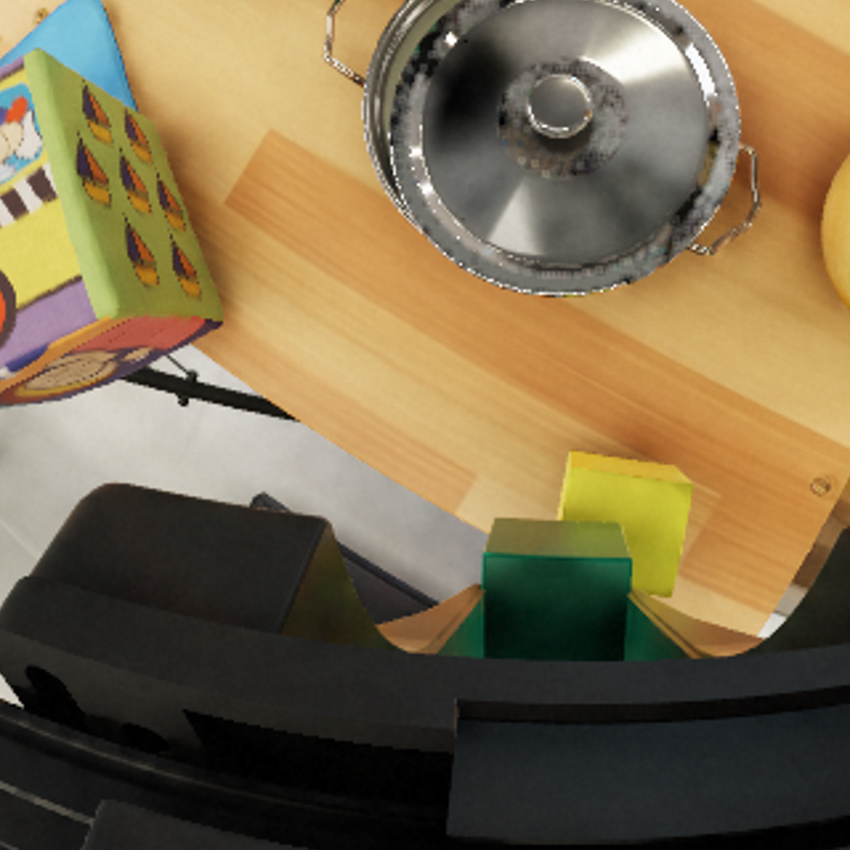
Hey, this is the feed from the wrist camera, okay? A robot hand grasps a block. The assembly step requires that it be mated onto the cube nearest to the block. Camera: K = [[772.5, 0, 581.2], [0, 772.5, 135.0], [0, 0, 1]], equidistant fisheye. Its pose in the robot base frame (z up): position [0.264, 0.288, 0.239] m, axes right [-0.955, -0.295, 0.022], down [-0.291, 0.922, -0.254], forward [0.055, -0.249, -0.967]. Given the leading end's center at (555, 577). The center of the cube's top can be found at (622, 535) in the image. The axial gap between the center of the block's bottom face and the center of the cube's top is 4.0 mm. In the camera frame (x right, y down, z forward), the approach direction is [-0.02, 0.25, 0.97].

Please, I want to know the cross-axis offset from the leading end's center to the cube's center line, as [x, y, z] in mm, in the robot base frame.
[-12.2, -13.5, 0.0]

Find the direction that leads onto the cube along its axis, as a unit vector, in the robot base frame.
[0.00, 0.00, -1.00]

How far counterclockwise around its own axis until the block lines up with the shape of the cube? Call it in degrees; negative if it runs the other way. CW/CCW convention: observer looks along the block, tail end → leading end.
-7

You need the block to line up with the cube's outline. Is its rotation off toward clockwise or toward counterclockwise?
It's off toward counterclockwise.

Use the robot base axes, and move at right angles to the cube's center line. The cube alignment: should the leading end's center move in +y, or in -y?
-y

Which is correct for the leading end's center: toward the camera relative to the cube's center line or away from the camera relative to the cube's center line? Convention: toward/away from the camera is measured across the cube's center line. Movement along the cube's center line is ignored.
away

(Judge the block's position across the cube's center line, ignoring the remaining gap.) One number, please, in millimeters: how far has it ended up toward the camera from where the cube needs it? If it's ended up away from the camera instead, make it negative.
-7.7 mm

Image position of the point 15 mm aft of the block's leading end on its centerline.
(555, 599)

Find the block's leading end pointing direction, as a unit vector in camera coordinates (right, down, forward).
[-0.03, 0.23, 0.97]

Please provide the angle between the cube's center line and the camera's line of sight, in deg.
16

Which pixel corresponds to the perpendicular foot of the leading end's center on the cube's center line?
(623, 539)

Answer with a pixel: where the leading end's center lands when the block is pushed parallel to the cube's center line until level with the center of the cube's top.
(555, 572)
